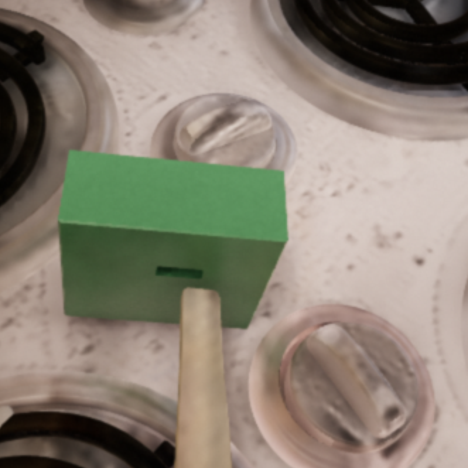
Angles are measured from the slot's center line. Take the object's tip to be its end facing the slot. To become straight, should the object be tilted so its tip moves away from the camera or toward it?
It should be tilted so its tip moves toward the camera.
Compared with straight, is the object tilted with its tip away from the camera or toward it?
It's tilted with its tip away from the camera.
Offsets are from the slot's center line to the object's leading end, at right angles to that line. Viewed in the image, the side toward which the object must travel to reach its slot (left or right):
Left
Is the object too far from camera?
Yes
